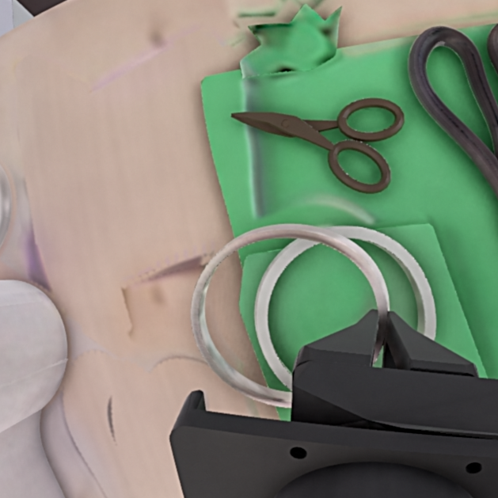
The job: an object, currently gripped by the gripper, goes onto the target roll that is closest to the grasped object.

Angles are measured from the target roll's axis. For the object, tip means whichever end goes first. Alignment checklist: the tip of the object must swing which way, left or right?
left

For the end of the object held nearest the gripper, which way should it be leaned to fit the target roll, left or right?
right

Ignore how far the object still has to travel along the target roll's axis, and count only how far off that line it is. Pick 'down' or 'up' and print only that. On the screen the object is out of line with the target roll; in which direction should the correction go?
down

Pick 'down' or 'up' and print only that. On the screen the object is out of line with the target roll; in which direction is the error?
up

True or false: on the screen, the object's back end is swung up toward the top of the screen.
False

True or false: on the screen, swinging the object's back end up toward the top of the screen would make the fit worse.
False

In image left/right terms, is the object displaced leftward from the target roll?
Yes

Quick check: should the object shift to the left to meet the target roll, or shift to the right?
It should shift to the right.

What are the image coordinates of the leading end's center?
(289, 314)

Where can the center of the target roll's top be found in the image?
(348, 319)

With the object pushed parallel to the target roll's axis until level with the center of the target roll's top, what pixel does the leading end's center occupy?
(291, 311)
